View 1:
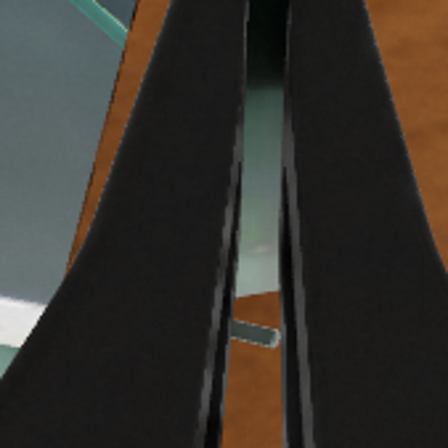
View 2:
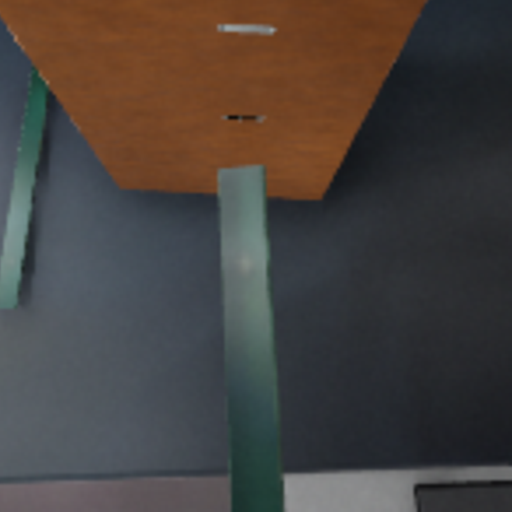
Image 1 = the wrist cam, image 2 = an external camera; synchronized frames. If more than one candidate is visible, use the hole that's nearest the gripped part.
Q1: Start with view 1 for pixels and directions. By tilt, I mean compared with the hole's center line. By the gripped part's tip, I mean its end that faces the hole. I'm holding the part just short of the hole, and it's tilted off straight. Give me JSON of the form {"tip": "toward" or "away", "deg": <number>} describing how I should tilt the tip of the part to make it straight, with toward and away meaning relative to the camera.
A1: {"tip": "away", "deg": 7}
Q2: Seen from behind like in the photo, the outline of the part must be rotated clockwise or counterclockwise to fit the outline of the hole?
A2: clockwise
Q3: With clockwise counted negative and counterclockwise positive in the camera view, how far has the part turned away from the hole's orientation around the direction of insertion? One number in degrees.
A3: +23°
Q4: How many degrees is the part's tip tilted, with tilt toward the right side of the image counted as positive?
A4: 6°
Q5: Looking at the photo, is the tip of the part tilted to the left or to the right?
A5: To the right.
